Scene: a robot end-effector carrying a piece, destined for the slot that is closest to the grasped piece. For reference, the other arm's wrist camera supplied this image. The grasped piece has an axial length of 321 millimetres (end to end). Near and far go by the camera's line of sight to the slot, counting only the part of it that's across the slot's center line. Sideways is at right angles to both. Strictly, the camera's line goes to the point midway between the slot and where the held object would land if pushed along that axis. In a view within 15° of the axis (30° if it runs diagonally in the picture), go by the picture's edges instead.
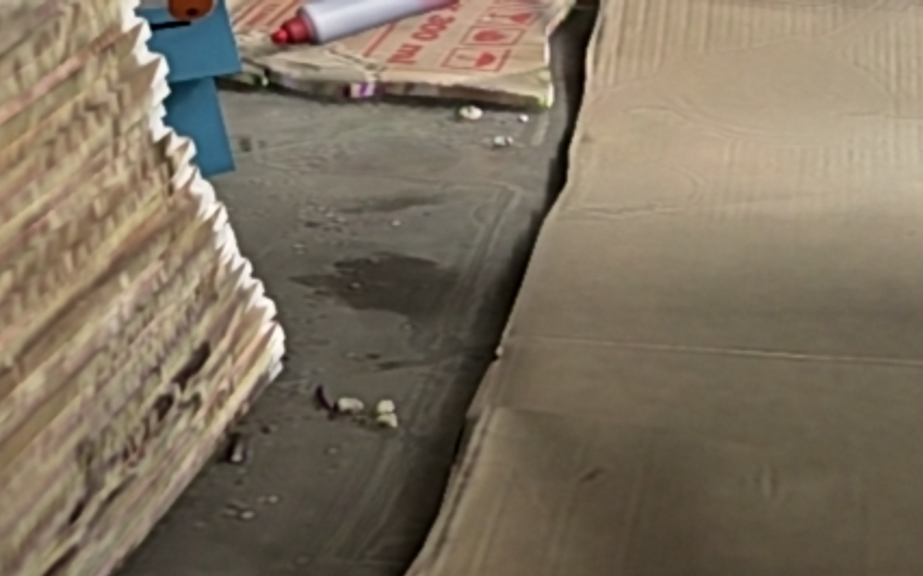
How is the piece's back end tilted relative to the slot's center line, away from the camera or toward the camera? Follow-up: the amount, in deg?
Can't tell exactly from this view: probably between 38° toward and 0°. I'd look again from closer, or from another side.
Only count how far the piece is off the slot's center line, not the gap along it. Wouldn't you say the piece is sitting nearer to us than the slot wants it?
No
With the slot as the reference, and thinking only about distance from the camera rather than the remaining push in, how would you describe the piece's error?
Further from the camera than the target
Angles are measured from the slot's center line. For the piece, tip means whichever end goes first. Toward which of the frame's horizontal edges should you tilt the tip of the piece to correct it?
Toward the top edge
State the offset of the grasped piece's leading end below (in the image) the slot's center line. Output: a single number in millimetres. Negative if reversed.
-0.5
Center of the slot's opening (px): [167, 25]
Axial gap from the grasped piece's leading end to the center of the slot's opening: 18.3 mm
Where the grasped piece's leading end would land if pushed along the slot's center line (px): [174, 22]
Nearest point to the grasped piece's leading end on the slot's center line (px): [184, 23]
